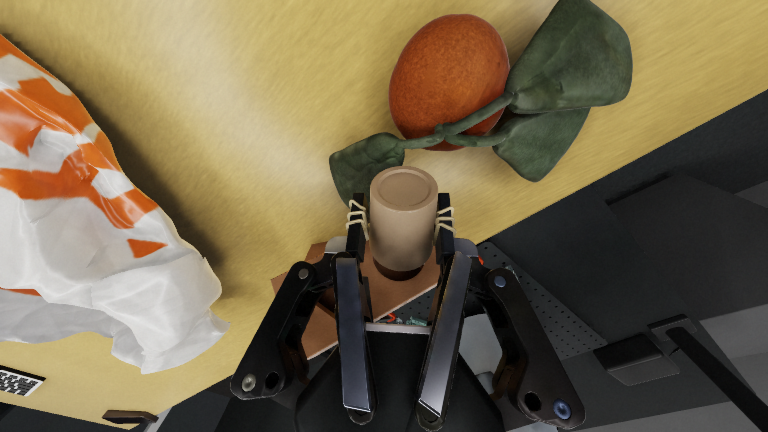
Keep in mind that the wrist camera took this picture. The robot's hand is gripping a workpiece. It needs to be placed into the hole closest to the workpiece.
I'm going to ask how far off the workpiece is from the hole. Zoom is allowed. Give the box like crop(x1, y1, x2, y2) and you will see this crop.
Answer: crop(280, 170, 450, 340)
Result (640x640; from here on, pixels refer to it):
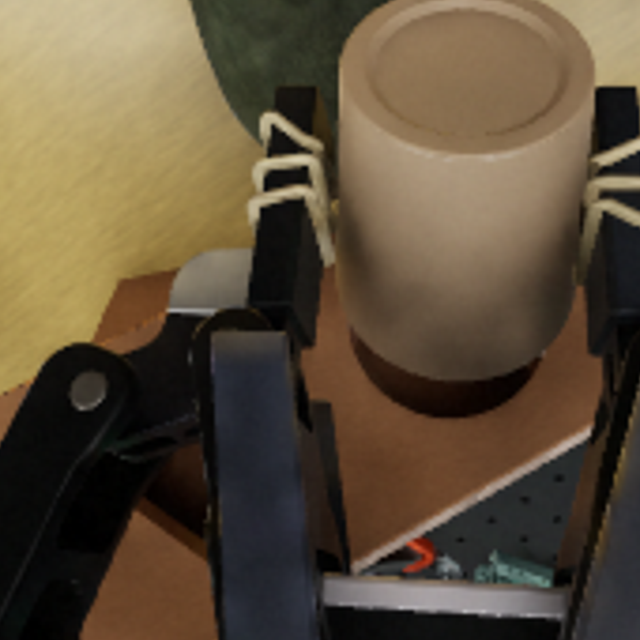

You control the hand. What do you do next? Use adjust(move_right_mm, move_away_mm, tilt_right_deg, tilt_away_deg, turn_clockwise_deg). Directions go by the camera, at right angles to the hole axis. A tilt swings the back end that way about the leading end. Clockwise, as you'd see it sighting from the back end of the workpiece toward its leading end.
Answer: adjust(-0.3, 1.9, 3, -14, 0)

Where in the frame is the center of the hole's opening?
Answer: (447, 315)

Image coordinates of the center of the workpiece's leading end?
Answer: (455, 272)

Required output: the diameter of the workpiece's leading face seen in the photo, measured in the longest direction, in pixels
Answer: 239 px

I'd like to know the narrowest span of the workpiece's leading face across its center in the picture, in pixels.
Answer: 200 px

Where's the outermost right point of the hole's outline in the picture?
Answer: (548, 330)

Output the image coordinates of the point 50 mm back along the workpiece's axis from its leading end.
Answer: (465, 80)

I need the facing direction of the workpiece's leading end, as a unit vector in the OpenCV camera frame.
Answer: [0.03, 0.64, 0.76]

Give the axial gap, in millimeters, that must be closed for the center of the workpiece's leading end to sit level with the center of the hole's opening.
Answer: Unclear at this size: about 21 to 42 mm. A closer look would help.

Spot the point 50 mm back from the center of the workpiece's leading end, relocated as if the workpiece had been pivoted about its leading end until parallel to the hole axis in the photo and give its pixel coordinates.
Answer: (471, 152)

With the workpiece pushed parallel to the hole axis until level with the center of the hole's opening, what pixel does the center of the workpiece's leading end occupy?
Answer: (448, 324)

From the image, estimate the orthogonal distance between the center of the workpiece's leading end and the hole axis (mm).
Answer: 1.9 mm
